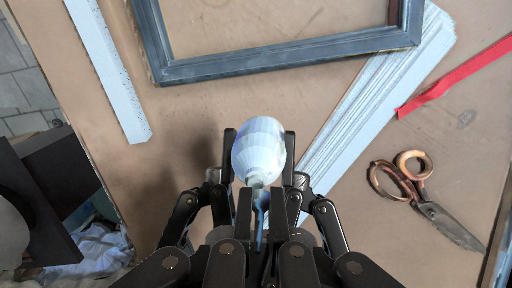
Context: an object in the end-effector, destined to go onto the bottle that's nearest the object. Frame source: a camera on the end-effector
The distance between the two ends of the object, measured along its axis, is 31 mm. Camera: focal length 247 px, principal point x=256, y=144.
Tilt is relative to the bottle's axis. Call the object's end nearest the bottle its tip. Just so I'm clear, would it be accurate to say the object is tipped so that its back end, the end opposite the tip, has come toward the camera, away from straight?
No
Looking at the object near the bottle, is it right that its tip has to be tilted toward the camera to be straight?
No
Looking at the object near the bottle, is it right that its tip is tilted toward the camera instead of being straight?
Yes
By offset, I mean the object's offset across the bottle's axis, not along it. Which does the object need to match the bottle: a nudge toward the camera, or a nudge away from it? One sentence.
It needs a nudge toward the camera.
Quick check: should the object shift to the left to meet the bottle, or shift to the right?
It should shift to the left.
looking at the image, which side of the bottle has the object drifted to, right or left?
right
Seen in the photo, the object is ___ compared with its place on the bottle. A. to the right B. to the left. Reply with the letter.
A
